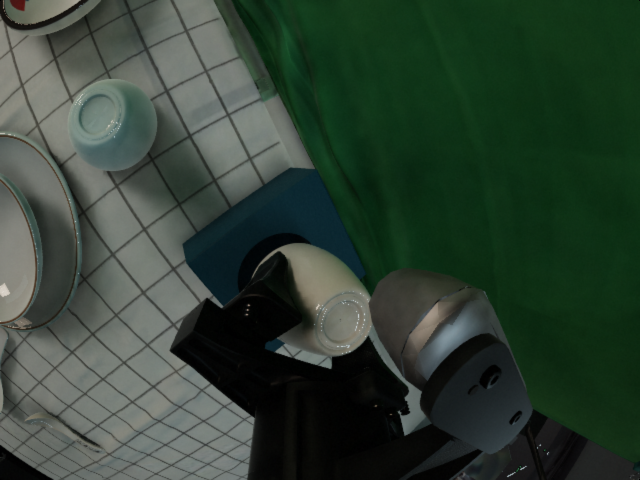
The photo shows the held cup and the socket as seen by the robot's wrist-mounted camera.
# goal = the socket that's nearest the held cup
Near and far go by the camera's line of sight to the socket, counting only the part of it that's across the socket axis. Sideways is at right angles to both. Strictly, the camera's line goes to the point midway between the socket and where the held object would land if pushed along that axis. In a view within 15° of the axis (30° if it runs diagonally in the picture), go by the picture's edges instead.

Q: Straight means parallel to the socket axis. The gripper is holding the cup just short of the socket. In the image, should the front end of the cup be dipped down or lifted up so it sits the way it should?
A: up
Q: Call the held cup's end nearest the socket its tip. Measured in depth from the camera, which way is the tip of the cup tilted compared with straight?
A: Away from the camera
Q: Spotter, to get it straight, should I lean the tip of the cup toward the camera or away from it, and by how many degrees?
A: Toward the camera, 11°
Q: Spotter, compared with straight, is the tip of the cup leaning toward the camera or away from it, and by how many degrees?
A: Away from the camera, 11°
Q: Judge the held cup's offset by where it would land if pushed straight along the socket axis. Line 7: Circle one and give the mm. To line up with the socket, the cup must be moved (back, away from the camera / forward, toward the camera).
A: Forward, toward the camera, 3.2 mm
